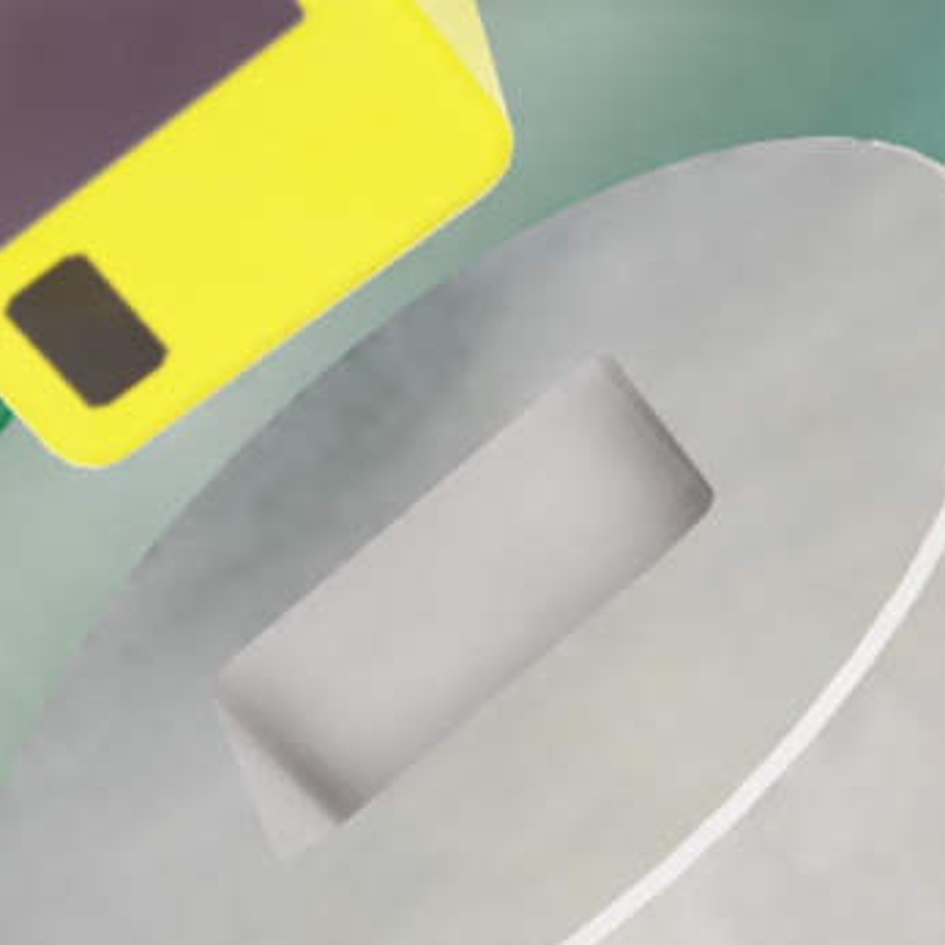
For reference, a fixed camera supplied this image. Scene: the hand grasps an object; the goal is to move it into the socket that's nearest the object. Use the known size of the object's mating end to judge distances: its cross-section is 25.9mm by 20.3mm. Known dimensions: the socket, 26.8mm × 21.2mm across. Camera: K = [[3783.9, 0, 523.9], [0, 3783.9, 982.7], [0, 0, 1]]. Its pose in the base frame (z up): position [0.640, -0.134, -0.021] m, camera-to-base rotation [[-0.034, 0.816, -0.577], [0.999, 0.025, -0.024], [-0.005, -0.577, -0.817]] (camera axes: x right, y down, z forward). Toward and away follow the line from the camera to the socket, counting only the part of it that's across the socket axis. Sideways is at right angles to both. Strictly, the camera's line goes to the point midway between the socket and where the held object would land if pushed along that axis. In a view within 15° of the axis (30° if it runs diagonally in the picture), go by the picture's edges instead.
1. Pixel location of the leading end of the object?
[294, 246]
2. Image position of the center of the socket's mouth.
[449, 598]
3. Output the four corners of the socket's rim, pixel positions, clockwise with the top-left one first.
[204, 681], [603, 344], [725, 505], [283, 873]
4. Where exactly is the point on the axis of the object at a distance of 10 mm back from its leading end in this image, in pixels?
[159, 87]
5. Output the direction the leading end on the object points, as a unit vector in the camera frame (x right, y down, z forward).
[0.58, 0.63, 0.52]
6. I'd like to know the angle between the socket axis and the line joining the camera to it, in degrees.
63
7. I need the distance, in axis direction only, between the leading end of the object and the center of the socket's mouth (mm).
17.6
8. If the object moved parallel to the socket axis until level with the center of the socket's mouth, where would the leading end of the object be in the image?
[516, 498]
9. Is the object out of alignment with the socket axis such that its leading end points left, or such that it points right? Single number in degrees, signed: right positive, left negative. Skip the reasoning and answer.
-1
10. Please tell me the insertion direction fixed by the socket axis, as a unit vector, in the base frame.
[0.17, 0.60, -0.79]
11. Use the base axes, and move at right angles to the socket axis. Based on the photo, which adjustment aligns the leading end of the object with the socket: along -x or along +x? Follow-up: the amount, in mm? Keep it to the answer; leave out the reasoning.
5.6 mm +x
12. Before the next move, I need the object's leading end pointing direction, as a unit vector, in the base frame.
[0.19, 0.58, -0.79]
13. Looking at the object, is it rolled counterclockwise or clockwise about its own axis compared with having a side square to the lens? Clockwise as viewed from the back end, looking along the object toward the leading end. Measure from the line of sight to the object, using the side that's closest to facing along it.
clockwise
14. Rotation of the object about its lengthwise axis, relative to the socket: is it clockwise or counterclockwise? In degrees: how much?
9 degrees clockwise
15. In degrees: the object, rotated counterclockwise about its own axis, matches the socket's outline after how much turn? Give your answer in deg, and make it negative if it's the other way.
9
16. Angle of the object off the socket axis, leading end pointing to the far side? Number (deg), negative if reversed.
-1
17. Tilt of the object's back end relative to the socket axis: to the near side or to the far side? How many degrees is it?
1 degree to the far side
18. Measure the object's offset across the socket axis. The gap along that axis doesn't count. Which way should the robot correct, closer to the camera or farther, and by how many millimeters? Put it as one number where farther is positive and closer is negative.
-3.1 mm
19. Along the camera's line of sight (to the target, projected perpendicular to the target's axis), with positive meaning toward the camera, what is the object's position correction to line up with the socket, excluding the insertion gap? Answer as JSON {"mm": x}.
{"mm": 3.1}
